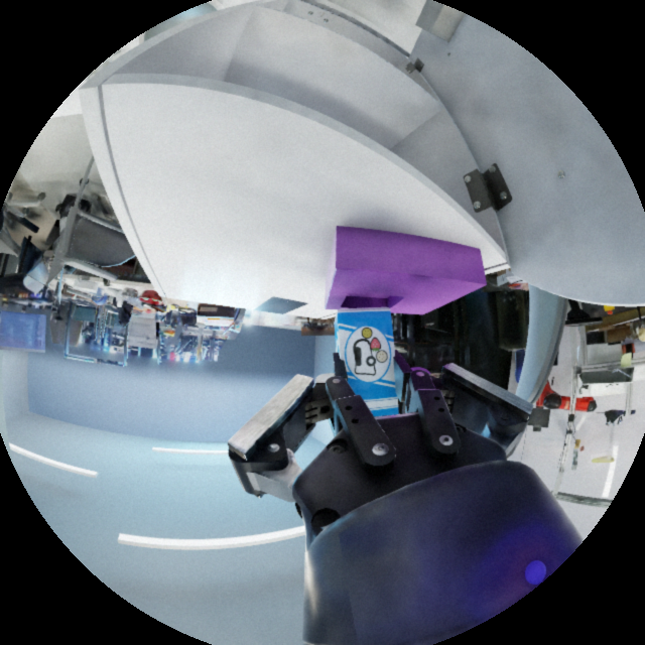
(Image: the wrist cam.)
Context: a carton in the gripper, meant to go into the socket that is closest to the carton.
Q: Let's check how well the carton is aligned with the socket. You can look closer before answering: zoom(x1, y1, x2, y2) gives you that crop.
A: zoom(290, 240, 470, 420)
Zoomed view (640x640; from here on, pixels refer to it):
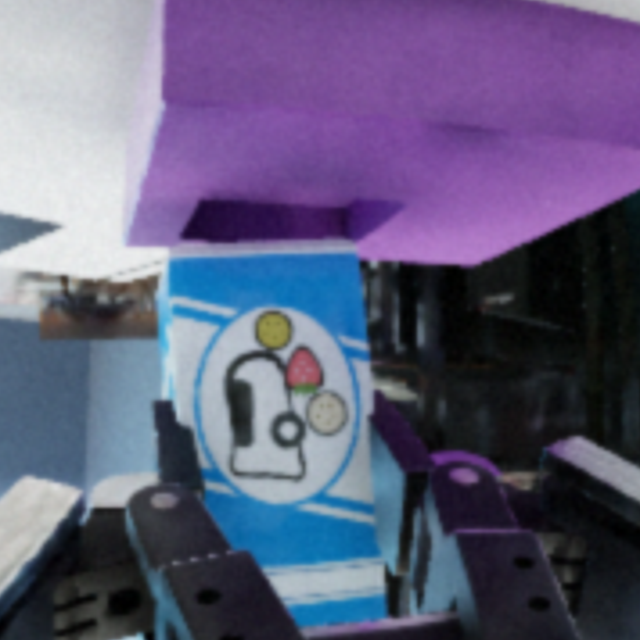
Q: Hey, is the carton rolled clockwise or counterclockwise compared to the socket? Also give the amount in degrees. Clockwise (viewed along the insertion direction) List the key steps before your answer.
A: Across its leading end, its midline runs from (161, 267) to (332, 259)
Matched to the socket, that would run from (162, 266) to (331, 260)
So it's rolled about 2° counterclockwise
So: counterclockwise, 2°
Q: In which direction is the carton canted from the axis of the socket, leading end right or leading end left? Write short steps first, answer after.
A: Leading end at (248, 263)
50 mm back along its center line: (266, 495)
If it were straight, that would be at (243, 495)
The difference has a component of 22.6 px right
At about 4.77 px/mm, that's 22.6 / 4.77 = 4.7 mm
Its back end leans asin(4.7 / 50) = 5° that way, so its leading end points left
So: left
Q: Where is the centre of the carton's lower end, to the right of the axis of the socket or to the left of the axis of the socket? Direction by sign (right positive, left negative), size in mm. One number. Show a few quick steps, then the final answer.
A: Leading end at (248, 263), socket at (286, 222)
Gap along the axis ≈ 8.6 mm
Pushed straight in, it lands at (248, 224)
Its miss has a component of 37.9 px left
Scale that way ≈ 4.6 px/mm
Offset = 37.9 / 4.6 = 8.2 mm
So: -8.2
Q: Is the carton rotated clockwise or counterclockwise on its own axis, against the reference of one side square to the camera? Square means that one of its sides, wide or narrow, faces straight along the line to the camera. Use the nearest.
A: clockwise
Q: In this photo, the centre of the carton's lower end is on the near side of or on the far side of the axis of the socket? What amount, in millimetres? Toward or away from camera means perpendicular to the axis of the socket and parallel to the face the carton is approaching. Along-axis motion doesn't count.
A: Unclear from this view: somewhere between 5.0 mm to the near side and 8.0 mm to the far side. I'd look again from closer, or from another side.
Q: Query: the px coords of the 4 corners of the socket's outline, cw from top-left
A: (206, 187), (415, 202), (347, 249), (177, 240)
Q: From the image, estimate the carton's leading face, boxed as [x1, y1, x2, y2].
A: [156, 235, 357, 286]
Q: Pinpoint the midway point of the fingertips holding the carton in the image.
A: (265, 430)
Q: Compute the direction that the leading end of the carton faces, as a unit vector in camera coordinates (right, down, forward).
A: [-0.05, -0.98, 0.20]
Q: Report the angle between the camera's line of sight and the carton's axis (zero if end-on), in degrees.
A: 77°
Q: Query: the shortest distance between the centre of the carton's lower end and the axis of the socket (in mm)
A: 8.5 mm
